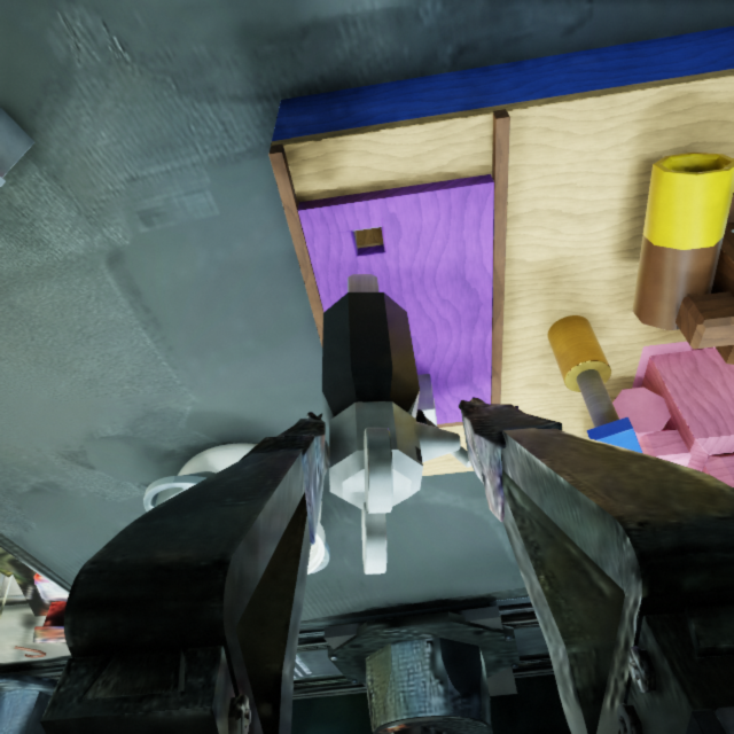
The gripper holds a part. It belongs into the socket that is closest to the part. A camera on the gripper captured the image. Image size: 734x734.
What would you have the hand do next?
Tilt the part's back end 2 degrees farther from the camera, pivoting on its leading end. Twist it 10 degrees counterclockwise, as seen from its back end. Move the part 3 mm right and 5 mm farther from the camera. Then slide it straight in.

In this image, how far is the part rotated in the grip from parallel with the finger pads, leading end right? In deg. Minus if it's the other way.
0

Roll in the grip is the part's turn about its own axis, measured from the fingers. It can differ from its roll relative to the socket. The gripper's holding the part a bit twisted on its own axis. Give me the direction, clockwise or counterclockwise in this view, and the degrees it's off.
Clockwise, 5°
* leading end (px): [361, 282]
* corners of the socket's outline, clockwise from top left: [351, 231], [381, 227], [385, 252], [356, 256]
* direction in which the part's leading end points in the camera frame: [-0.05, -0.68, 0.74]
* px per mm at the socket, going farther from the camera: 2.2

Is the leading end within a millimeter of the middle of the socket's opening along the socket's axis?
no
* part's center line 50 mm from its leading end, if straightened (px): [364, 388]
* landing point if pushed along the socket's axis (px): [360, 232]
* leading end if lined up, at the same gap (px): [371, 293]
